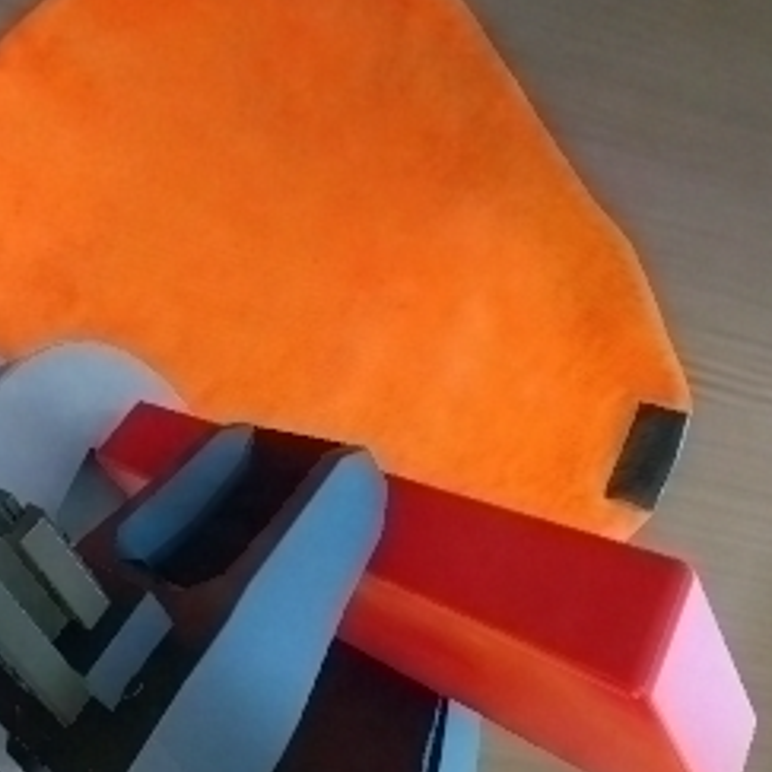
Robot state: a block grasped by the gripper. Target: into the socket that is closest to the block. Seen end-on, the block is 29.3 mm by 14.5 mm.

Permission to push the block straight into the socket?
No. Swing the block's tail end 24° up in the image and 16° away from the camera, pivoting on its leading end. Twist it 4° clockwise, as seen from its tail end. Shift the block 11 mm down in the image and 4 mm towards the camera. Then guide it straight in.

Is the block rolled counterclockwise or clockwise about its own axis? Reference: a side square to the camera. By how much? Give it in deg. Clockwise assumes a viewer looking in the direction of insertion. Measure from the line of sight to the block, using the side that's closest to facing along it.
Clockwise, 22°

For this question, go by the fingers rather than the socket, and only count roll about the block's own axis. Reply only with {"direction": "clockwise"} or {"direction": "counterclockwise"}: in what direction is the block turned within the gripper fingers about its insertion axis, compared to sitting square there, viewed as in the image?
{"direction": "counterclockwise"}
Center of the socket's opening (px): (125, 539)
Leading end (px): (154, 472)
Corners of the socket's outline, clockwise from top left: (91, 443), (187, 555), (160, 638), (53, 519)
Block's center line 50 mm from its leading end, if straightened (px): (399, 412)
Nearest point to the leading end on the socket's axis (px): (154, 534)
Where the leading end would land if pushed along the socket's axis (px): (126, 479)
